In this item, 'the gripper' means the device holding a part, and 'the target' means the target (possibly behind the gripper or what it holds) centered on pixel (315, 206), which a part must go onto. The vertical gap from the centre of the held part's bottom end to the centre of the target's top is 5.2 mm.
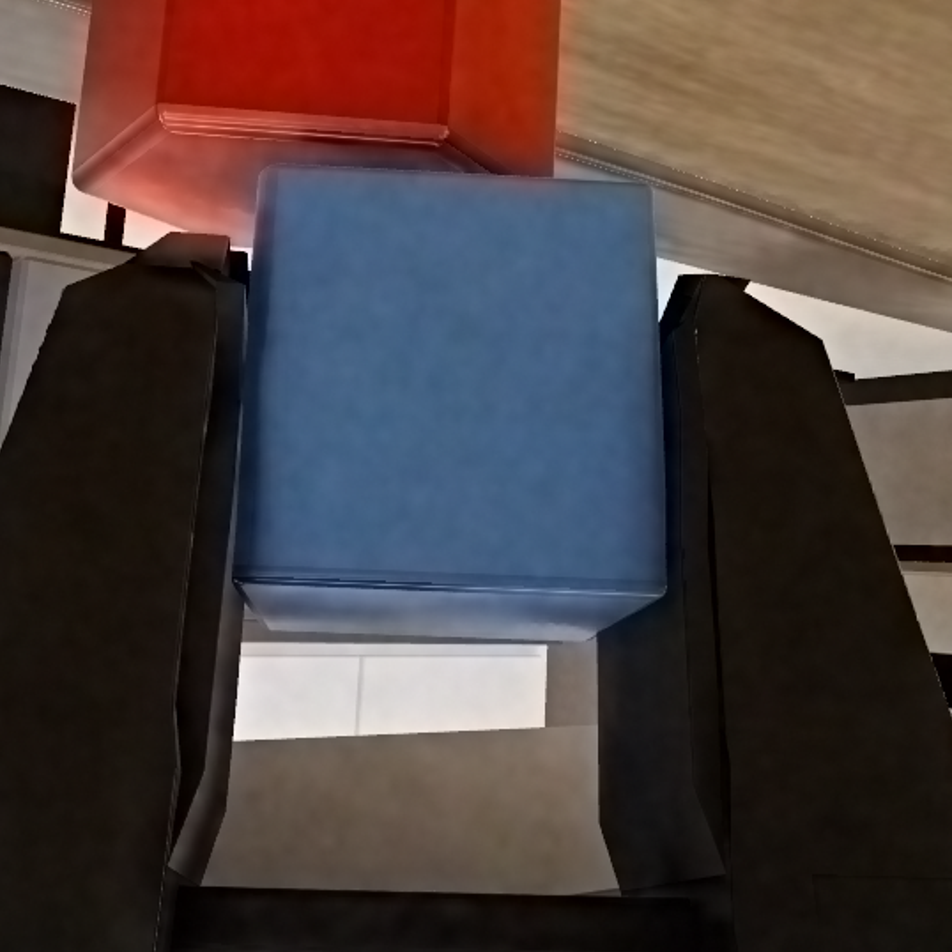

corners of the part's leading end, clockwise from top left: (256, 158), (655, 179), (588, 319), (282, 304)
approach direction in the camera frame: [0.05, -0.97, 0.22]
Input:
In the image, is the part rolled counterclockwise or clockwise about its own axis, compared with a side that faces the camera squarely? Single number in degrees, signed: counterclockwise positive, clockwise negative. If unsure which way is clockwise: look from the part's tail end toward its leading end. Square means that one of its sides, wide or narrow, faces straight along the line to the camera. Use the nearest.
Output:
-2.5
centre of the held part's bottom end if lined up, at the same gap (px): (310, 263)
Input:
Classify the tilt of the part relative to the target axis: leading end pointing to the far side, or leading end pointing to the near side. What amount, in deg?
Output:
far side, 8.5°
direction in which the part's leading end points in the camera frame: [0.03, -0.93, 0.36]
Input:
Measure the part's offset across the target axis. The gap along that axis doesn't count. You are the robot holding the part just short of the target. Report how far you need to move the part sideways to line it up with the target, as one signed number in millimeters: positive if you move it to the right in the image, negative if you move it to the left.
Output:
-11.2 mm
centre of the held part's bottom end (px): (445, 250)
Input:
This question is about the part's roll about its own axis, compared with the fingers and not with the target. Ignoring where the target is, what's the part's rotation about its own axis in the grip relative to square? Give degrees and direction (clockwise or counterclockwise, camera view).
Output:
2.5° counterclockwise
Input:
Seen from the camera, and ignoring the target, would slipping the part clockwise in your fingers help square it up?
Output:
Yes
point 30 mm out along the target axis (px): (288, 556)
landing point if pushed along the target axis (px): (448, 188)
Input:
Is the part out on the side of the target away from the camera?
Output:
No
